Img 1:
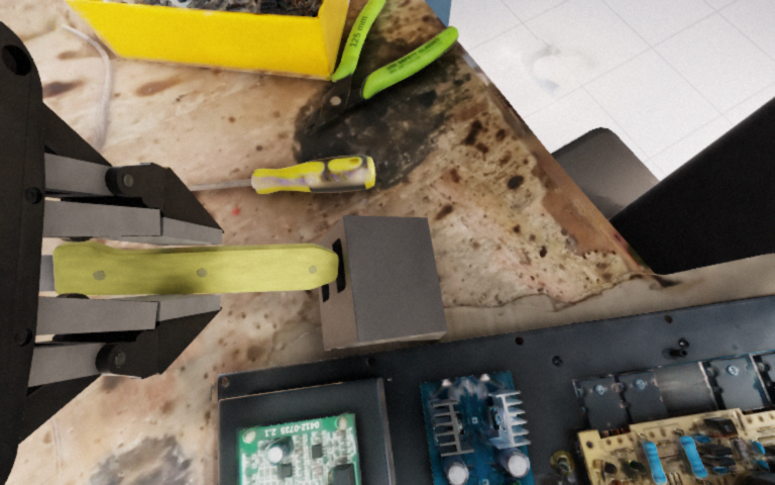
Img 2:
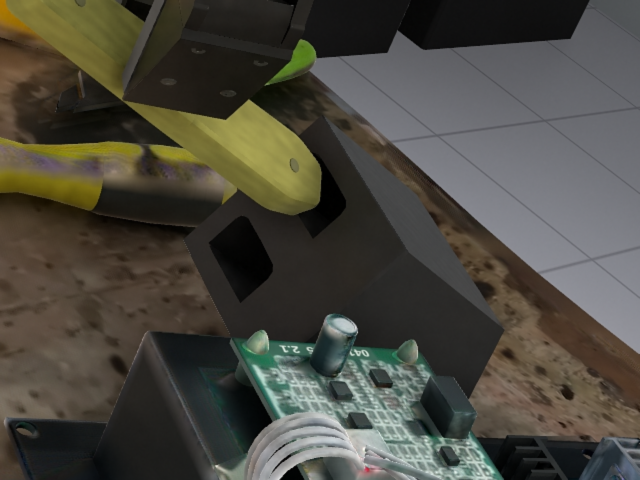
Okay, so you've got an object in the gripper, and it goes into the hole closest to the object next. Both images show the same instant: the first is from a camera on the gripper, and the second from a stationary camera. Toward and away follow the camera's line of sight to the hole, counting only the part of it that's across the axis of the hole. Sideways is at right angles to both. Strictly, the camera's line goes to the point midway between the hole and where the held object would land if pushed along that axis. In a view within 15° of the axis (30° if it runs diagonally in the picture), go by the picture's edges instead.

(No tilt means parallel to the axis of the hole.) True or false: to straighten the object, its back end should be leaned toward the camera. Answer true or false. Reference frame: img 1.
true
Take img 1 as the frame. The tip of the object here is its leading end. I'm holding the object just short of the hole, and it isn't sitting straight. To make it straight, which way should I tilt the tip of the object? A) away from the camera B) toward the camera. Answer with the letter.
A
